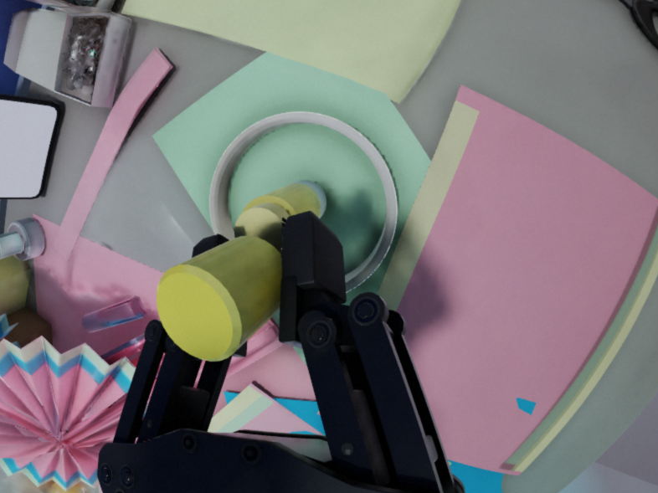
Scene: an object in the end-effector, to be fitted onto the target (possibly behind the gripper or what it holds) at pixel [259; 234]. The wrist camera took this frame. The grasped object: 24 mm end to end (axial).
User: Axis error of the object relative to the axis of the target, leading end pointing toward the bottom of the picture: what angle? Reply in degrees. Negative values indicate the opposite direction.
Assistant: -0.8

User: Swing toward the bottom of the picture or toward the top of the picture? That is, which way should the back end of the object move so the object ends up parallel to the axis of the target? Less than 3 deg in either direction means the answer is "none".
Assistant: none

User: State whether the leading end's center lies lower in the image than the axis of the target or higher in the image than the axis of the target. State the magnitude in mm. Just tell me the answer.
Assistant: lower, 5.0 mm

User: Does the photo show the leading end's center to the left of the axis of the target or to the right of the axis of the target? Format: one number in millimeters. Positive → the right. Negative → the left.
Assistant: 5.8

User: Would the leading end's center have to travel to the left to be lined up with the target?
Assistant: yes

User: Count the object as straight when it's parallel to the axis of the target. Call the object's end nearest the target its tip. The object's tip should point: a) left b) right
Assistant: a
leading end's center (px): [252, 276]
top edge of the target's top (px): [258, 207]
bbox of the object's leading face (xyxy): [216, 235, 291, 315]
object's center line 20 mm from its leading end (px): [203, 309]
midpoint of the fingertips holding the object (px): [266, 228]
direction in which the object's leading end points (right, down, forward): [0.45, -0.20, 0.87]
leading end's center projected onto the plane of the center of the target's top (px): [277, 251]
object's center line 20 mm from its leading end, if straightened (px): [216, 311]
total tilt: 8.6 deg
